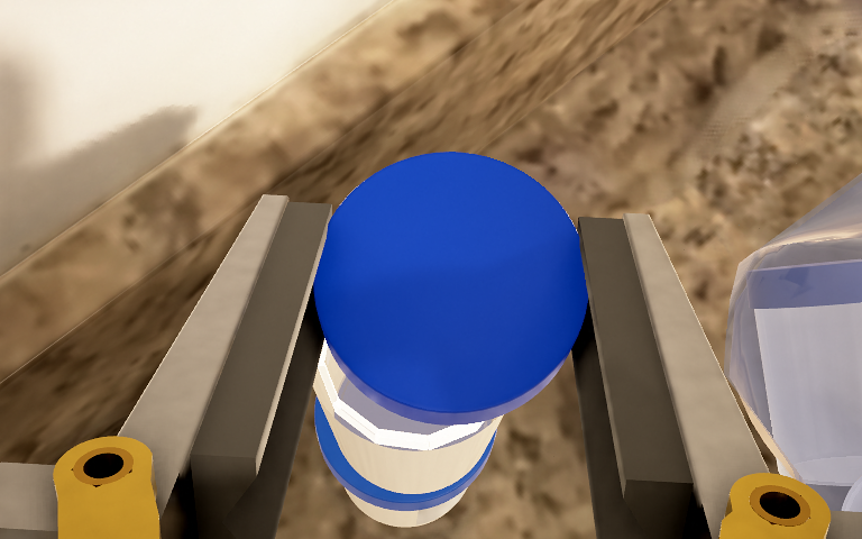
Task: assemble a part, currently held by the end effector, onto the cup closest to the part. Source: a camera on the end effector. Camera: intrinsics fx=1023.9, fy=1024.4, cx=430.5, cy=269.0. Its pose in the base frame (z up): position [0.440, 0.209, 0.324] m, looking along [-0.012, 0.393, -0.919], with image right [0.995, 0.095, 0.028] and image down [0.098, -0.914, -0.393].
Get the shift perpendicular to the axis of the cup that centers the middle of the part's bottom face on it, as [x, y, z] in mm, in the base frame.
[-5.4, -0.5, 0.0]
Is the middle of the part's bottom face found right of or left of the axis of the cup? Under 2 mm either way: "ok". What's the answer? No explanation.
Right
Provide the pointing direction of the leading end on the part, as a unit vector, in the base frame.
[0.01, 0.07, -1.00]
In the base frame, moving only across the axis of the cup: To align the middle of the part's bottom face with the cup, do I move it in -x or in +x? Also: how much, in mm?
-x, 5.4 mm
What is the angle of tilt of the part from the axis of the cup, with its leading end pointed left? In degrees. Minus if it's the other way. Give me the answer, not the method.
-1
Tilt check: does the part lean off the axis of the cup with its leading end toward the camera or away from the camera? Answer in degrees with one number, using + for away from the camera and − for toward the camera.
4
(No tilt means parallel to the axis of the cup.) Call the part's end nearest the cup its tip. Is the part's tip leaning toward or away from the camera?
It's leaning away from the camera.
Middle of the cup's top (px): (416, 343)
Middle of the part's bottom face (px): (449, 294)
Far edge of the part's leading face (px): (459, 174)
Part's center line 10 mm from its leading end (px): (451, 276)
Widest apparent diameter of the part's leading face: 263 px
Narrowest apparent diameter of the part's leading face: 249 px
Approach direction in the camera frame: [-0.03, 0.39, 0.92]
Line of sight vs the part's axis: 18 degrees
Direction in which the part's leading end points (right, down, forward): [-0.01, 0.32, 0.95]
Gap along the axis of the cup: 26.3 mm
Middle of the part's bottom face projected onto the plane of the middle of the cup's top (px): (443, 343)
